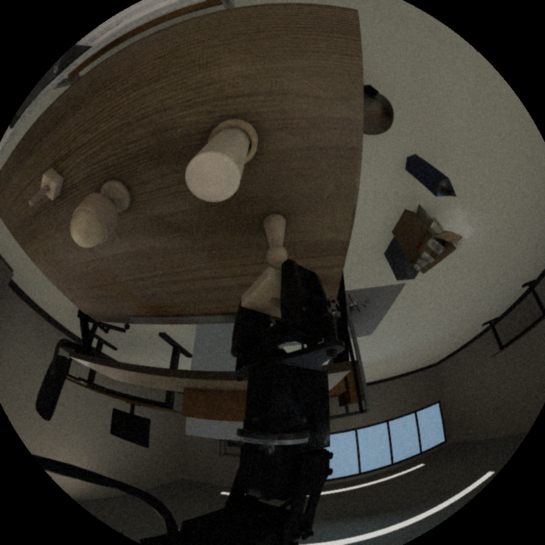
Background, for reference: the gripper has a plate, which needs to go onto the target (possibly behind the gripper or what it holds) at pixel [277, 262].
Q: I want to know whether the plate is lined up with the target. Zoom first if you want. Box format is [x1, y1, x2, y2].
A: [220, 200, 350, 330]
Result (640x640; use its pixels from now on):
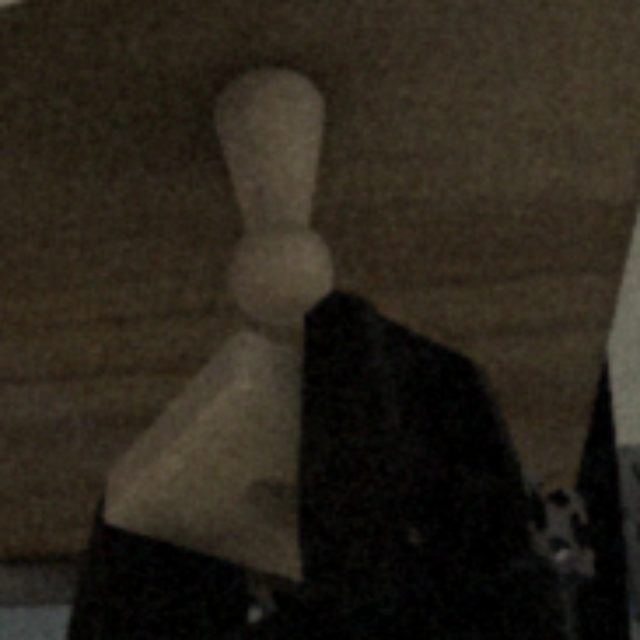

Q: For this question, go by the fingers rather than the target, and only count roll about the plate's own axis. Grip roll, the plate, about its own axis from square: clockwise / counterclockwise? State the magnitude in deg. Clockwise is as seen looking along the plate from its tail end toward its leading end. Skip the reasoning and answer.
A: counterclockwise, 6 deg

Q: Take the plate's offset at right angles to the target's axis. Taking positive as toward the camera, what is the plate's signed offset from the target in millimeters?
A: +6.6 mm

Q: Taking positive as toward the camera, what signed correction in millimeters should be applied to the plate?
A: -6.6 mm

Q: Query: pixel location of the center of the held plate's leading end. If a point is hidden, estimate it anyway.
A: x=296, y=449

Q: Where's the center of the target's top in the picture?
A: x=283, y=308

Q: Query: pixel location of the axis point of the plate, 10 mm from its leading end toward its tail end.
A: x=296, y=504

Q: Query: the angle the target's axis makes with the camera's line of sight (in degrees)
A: 47 deg

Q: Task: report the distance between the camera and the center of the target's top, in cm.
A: 18.8 cm

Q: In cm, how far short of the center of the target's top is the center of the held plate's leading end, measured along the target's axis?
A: 3.64 cm

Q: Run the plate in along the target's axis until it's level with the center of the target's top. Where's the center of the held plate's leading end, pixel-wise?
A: x=284, y=283

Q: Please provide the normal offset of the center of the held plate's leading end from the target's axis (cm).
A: 0.66 cm
